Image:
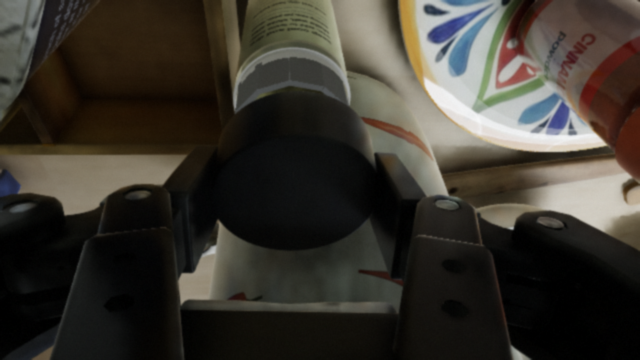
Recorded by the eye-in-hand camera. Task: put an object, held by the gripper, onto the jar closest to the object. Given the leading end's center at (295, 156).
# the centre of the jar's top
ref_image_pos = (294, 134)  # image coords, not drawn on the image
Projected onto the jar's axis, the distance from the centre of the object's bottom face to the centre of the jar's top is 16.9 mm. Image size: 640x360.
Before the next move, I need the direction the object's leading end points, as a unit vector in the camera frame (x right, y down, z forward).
[-0.06, -0.70, 0.71]
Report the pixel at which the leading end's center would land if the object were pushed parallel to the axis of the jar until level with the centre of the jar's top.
(294, 125)
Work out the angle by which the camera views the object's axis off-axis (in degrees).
41 degrees
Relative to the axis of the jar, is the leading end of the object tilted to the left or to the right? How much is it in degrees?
0 degrees
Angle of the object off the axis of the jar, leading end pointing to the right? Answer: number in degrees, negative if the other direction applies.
0
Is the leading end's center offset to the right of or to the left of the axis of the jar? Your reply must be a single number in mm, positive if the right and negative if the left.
0.2
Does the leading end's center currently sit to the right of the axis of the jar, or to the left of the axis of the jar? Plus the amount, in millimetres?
Right, 0.2 mm
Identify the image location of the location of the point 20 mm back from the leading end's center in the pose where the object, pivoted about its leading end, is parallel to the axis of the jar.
(296, 202)
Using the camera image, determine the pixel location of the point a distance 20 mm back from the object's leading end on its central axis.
(296, 202)
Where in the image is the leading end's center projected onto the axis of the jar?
(295, 166)
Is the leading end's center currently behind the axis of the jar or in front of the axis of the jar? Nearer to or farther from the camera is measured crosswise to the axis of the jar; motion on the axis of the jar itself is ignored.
In front
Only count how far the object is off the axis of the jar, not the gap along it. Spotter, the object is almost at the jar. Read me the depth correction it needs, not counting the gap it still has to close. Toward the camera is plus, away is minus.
-4.3 mm
